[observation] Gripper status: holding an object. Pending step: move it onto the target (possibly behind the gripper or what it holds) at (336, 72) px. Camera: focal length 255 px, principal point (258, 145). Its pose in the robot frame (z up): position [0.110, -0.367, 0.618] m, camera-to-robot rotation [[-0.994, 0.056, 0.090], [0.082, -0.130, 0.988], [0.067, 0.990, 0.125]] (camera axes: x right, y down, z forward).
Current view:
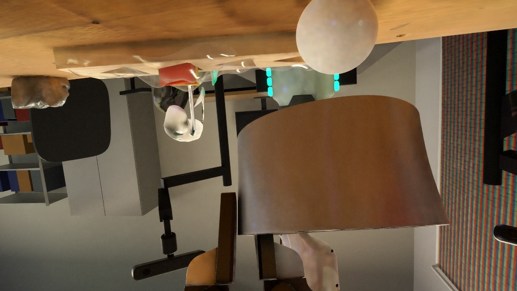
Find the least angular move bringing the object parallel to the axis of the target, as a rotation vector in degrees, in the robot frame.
[-26, 2, 0]
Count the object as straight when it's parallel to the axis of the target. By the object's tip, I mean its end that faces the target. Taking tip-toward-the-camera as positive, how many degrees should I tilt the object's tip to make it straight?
26 degrees
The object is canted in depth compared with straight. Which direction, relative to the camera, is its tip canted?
Away from the camera
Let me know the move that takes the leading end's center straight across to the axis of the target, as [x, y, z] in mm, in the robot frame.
[-8.6, -1.3, 0.0]
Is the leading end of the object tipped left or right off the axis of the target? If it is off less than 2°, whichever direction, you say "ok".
left
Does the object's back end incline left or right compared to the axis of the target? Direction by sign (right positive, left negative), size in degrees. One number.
6
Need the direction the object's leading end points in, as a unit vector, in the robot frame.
[0.03, 0.44, -0.90]
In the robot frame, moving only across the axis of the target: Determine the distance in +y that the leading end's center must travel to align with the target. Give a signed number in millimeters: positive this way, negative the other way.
-1.3
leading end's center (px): (321, 138)
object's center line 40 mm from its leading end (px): (332, 213)
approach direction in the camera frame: [-0.07, -0.99, -0.12]
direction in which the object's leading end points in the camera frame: [-0.06, -0.94, 0.33]
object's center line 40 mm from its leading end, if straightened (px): (324, 208)
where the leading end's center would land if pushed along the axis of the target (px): (319, 74)
